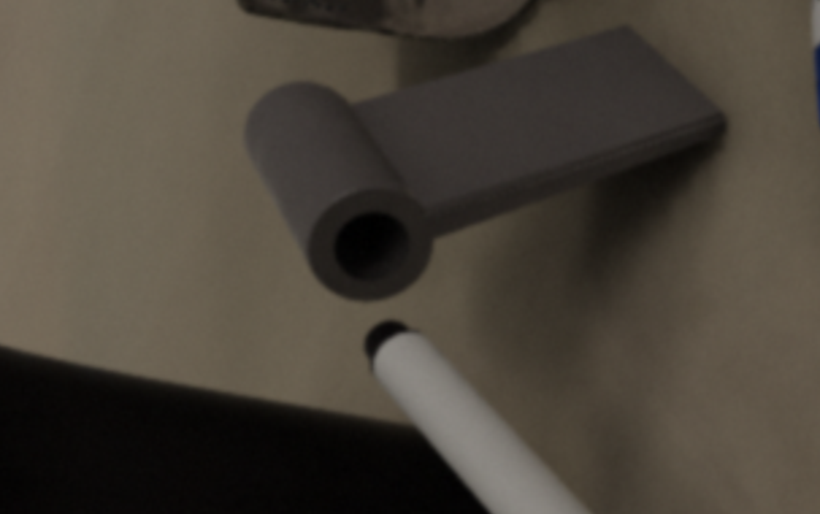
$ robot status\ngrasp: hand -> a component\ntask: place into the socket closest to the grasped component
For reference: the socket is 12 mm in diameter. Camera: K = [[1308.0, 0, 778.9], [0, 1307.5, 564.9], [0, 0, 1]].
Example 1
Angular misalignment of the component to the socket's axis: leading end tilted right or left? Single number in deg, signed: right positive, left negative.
-7

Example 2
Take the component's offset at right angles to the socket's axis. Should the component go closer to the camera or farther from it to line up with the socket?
Farther
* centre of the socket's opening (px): (372,246)
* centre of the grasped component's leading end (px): (386,341)
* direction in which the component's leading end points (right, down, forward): [-0.60, -0.59, 0.54]
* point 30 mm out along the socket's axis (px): (435,347)

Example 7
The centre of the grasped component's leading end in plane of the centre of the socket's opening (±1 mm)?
no
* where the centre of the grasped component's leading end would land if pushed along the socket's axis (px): (327,240)
